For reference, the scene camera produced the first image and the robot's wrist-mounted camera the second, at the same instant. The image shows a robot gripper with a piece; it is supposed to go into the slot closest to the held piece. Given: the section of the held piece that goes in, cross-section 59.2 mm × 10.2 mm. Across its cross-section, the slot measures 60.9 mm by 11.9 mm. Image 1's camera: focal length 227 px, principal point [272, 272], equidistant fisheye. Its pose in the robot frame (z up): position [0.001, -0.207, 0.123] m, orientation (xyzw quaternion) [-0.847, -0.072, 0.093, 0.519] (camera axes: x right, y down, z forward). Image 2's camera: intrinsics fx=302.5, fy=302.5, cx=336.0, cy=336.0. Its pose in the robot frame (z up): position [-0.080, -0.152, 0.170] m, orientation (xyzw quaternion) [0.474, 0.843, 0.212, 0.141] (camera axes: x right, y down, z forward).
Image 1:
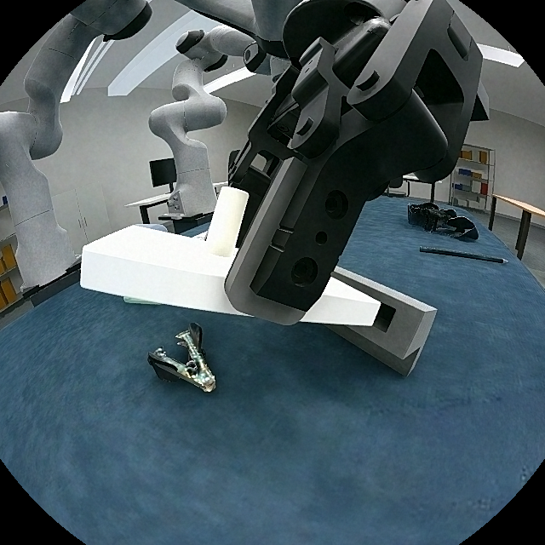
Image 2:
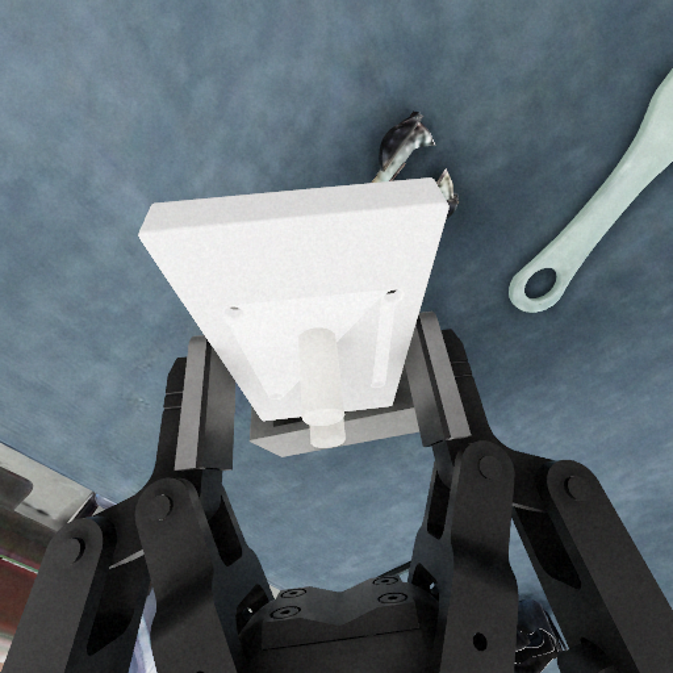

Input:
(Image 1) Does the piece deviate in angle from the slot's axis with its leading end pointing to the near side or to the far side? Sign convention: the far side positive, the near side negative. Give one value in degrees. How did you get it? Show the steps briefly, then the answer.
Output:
If it were straight, the piece would be seen about 34° from end-on
It's seen about 48° from end-on
Its tail end leans 48 - 34 = 14° to the far side, so its leading end points to the near side
So: -14

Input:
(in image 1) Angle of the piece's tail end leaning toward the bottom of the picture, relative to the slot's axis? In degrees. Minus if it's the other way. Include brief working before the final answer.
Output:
Leading end at [335, 289]
50 mm back along its center line: [237, 271]
If it were straight, that would be at [250, 280]
The difference has a component of 9.5 px toward the top of the picture
At about 2.76 px/mm, that's 9.5 / 2.76 = 3.4 mm
Its tail end leans asin(3.4 / 50) = 4° that way, so its leading end points toward the bottom of the picture
So: -4

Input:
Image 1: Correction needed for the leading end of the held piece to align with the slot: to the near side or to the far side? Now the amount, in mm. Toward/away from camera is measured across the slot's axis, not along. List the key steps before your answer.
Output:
Image 1: leading end at [335, 289], slot at [341, 295]
Image 2: leading end at [326, 403], slot at [330, 403]
Let g be the gap along the axis, d the offset away from image 1's camera, and s the offset downward in image 1
s ≈ -2.7 mm
In image 1 it looks 3.3 mm out along the axis: 0.54 g + 0.84 d + 0.02 s = 3.3
In image 2 it looks -1.4 mm across the axis (right is positive): 0.97 d + 0.24 s = -1.4
Solving: g = 7.4 mm, d = -0.8 mm
So: far side, 0.8 mm
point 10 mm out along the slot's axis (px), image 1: [330, 295]
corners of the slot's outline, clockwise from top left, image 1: [305, 266], [396, 309], [385, 333], [299, 285]
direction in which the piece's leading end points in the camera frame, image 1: [0.89, 0.18, 0.43]
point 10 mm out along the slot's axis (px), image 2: [324, 395]
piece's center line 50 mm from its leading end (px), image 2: [317, 342]
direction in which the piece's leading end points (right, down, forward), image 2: [0.04, 0.58, 0.81]
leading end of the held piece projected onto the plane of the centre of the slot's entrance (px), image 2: [331, 408]
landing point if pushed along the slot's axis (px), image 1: [343, 290]
